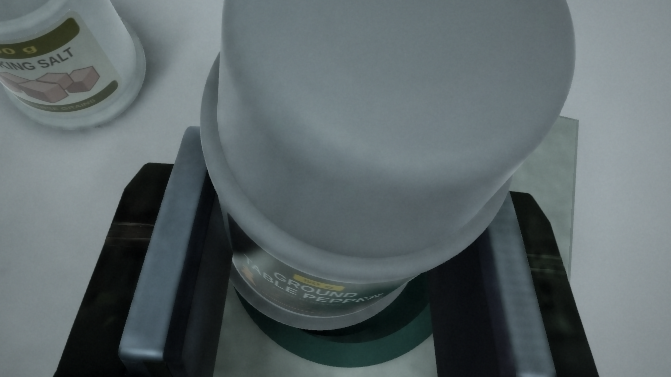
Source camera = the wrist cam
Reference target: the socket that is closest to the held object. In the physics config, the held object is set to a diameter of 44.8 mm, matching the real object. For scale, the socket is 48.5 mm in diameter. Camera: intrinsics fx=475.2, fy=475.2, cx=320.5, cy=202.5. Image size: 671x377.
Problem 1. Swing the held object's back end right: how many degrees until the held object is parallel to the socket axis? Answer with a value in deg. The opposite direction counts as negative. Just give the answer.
1

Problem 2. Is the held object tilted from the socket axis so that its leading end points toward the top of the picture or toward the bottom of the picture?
down

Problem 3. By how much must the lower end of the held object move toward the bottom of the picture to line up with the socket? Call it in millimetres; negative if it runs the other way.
1.5

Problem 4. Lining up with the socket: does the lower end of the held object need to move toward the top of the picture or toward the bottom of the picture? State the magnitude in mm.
1.5 mm down
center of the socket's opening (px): [350, 237]
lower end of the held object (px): [319, 224]
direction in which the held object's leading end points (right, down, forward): [-0.11, 0.30, 0.95]
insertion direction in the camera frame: [-0.13, 0.21, 0.97]
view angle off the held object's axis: 16°

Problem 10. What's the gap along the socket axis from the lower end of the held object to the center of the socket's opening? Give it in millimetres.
Unclear when looking along the axis: about 4 to 16 mm. A side view would help.
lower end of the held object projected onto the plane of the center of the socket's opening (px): [314, 230]
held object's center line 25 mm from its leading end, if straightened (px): [337, 198]
